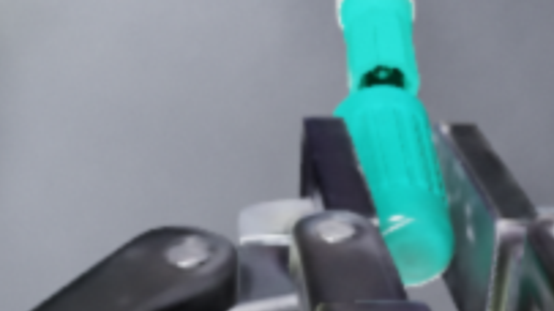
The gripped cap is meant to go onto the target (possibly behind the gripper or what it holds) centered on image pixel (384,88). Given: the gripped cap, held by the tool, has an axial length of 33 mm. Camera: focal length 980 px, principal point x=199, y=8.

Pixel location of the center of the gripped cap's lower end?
x=378, y=125
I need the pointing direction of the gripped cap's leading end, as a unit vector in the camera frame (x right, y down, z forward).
[0.03, -0.49, 0.87]
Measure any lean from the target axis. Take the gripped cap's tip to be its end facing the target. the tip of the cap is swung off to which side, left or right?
left
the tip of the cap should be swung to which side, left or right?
right
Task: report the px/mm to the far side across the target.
4.6
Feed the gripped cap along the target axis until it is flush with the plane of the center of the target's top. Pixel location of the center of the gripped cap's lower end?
x=374, y=88
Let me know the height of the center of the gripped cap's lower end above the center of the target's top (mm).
13 mm
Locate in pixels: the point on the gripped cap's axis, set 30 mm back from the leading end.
x=403, y=244
